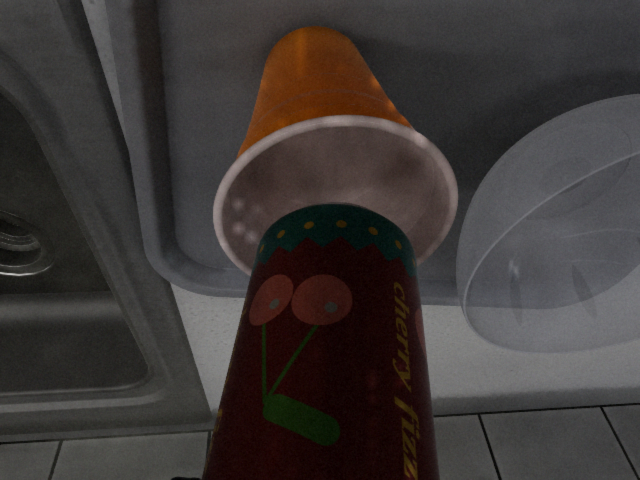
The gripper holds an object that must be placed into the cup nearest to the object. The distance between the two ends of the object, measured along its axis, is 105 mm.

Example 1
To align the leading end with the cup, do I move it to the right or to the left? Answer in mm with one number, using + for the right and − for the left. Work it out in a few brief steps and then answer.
Leading end at [336, 247], cup at [337, 225]
Gap along the axis ≈ 7.3 mm
Pushed straight in, it lands at [334, 233]
Its miss has a component of 3.6 px to the left
Scale that way ≈ 2.62 px/mm
Offset = 3.6 / 2.62 = 1.4 mm
Answer: 1.4
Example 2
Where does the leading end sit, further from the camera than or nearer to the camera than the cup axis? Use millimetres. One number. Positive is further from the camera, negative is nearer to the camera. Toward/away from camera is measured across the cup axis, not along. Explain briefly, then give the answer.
Leading end at [336, 247], cup at [337, 225]
Gap along the axis ≈ 7.3 mm
Pushed straight in, it lands at [334, 233]
Its miss has a component of 7.8 px further from the camera
Scale that way ≈ 1.81 px/mm
Offset = 7.8 / 1.81 = 4.3 mm
Answer: 4.3
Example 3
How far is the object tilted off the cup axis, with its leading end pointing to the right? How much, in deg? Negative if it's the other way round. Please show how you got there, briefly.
Leading end at [336, 247]
50 mm back along its center line: [328, 371]
If it were straight, that would be at [355, 373]
The difference has a component of 25.9 px to the left
At about 3.38 px/mm, that's 25.9 / 3.38 = 7.7 mm
Its back end leans asin(7.7 / 50) = 9° that way, so its leading end points to the right
Answer: 9
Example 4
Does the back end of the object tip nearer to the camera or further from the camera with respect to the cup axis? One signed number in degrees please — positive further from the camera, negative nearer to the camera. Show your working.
If it were straight, the object would be seen about 49° from end-on
It's seen about 47° from end-on
Its back end leans 49 - 47 = 2° nearer to the camera, so its leading end points further from the camera
Answer: -2
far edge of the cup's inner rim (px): [346, 290]
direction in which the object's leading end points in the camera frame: [0.08, -0.71, 0.70]
